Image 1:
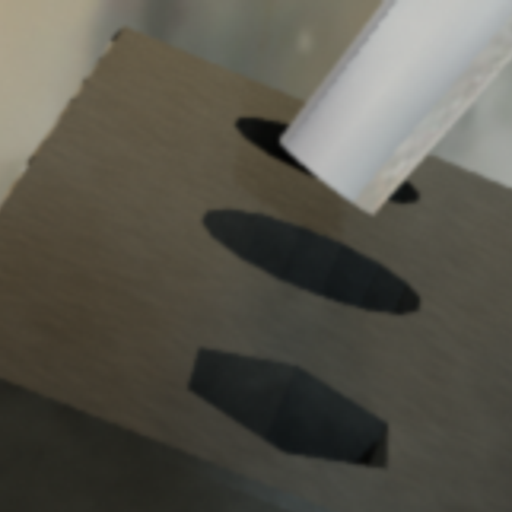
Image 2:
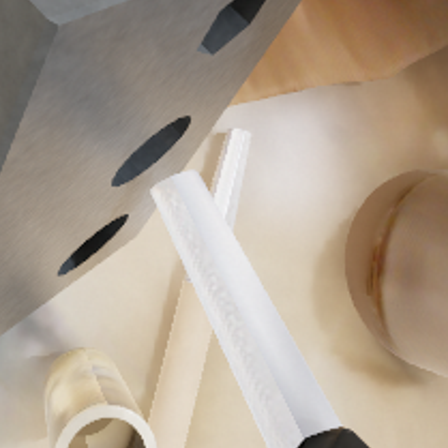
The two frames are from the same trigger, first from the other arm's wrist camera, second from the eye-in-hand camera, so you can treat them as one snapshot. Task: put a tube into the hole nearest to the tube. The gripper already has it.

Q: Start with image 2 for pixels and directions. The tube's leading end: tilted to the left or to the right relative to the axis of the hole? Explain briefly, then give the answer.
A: Leading end at (173, 180)
20 mm back along its center line: (258, 345)
If it were straight, that would be at (299, 315)
The difference has a component of 49.6 px to the left
At about 9.58 px/mm, that's 49.6 / 9.58 = 5.2 mm
Its tail end leans asin(5.2 / 20) = 15° that way, so its leading end points to the right
Answer: right
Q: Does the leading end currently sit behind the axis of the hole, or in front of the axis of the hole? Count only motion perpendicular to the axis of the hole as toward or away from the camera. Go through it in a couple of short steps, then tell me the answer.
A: Image 2: leading end at (173, 180), hole at (152, 151)
Image 1: leading end at (324, 178), hole at (312, 260)
Let g be the gap along the axis, d the offset away from image 2's camera, and s the offset to the right in image 2
s ≈ -0.5 mm
In image 2 it looks 4.1 mm out along the axis: 0.97 g + 0.23 d = 4.1
In image 1 it looks -1.1 mm across the axis (right is positive): -0.72 d - 0.69 s = -1.1
Solving: g = 3.8 mm, d = 2.0 mm
Answer: behind
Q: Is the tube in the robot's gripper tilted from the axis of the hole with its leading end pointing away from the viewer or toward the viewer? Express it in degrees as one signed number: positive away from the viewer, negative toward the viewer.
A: 8
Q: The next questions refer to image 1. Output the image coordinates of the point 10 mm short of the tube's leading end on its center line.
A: (450, 24)
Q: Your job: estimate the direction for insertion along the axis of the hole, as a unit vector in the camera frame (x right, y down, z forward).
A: [-0.36, 0.81, 0.47]
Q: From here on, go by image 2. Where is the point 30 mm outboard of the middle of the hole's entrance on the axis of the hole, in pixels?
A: (348, 360)
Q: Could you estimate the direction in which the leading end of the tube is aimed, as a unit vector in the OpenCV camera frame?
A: [-0.43, -0.79, 0.44]
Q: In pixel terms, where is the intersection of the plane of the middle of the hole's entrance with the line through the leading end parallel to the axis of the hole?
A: (152, 157)
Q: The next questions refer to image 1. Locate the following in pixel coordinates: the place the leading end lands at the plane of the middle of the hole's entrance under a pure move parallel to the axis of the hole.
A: (297, 243)
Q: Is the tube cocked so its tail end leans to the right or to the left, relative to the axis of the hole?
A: right
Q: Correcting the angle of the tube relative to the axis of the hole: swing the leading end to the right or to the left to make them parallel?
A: right
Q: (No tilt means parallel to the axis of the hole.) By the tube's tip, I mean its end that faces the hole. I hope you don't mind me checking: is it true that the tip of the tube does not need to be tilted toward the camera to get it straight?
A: Yes
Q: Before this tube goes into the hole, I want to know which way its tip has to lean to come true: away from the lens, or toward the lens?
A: Away from the lens
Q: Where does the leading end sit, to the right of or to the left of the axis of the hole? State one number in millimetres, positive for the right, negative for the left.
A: -1.1
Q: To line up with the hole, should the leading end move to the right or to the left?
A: right
